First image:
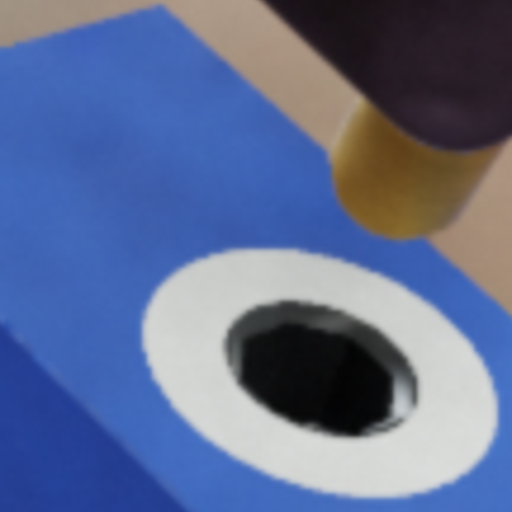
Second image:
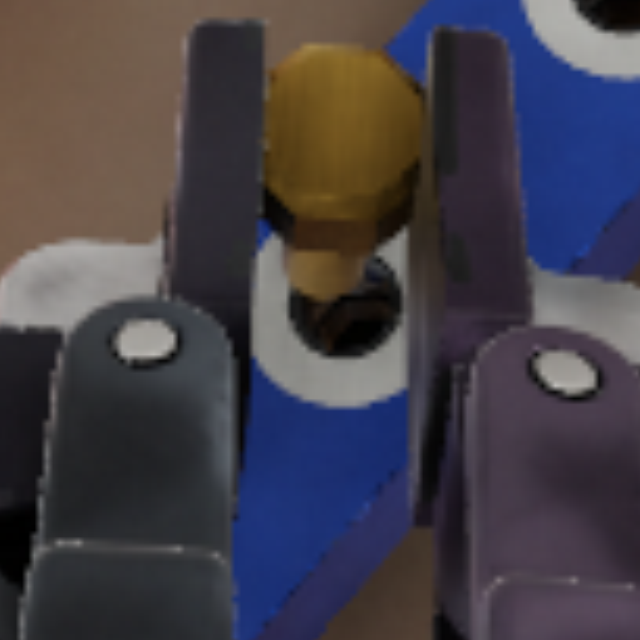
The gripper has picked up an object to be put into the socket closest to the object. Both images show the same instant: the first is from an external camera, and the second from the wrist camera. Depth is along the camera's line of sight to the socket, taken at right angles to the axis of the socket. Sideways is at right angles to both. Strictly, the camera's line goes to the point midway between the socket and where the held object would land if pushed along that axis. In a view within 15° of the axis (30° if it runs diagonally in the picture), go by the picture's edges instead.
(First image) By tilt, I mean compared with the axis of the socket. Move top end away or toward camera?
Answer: away
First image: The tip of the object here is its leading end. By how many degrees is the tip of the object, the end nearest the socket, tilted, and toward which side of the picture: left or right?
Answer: 7.1° to the left
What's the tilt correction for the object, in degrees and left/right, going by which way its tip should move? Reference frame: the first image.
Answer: 7.1° right
